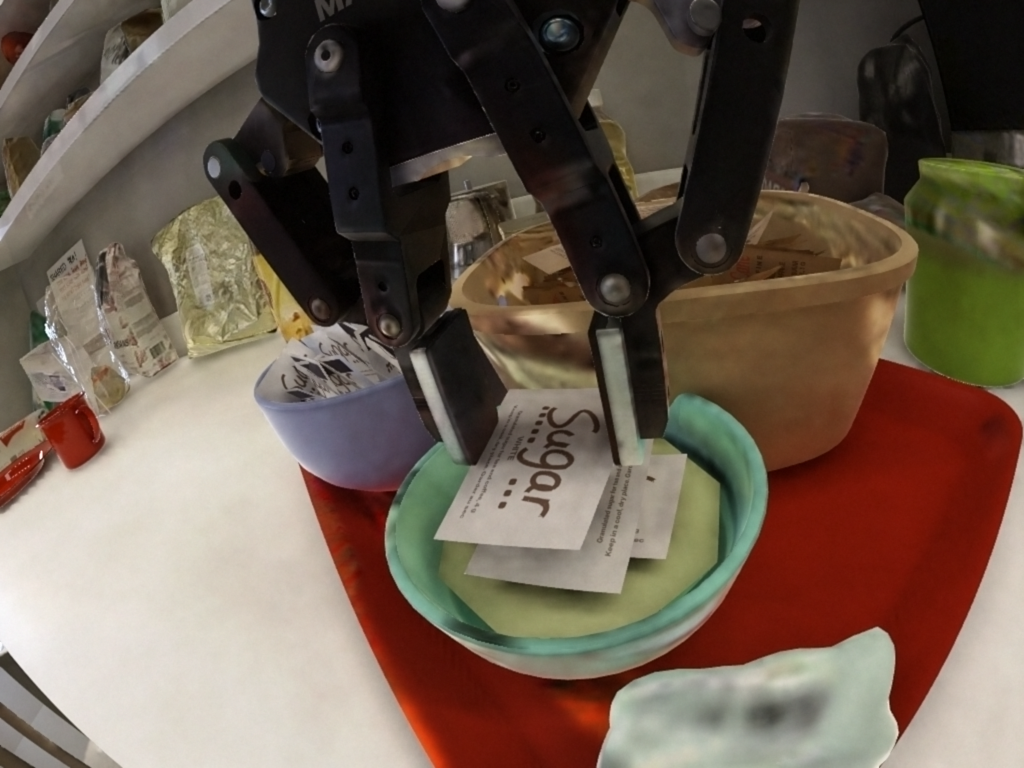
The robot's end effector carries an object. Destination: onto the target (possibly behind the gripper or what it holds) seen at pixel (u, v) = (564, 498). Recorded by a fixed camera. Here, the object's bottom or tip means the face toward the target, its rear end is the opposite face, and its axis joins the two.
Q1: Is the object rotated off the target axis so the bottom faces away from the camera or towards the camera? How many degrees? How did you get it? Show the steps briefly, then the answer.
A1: Bottom at (545, 453)
10 mm back along its center line: (537, 421)
If it were straight, that would be at (536, 421)
The difference has a component of 0.2 px away from the camera
At about 2.13 px/mm, that's 0.2 / 2.13 = 0.1 mm
Its rear end leans asin(0.1 / 10) = 1° that way, so its bottom points towards the camera
Answer: 1 deg towards

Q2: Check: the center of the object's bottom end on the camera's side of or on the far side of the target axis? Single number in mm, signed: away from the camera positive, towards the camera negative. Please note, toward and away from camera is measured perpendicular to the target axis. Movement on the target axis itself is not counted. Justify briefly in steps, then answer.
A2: Bottom at (545, 453), target at (564, 498)
Gap along the axis ≈ 17.8 mm
Pushed straight on, it lands at (558, 503)
Its miss has a component of 4.1 px towards the camera
Scale that way ≈ 2.36 px/mm
Offset = 4.1 / 2.36 = 1.7 mm
Answer: -1.7

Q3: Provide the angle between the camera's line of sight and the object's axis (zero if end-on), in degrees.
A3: 55

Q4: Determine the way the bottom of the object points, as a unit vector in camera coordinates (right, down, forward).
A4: [0.24, 0.87, 0.43]
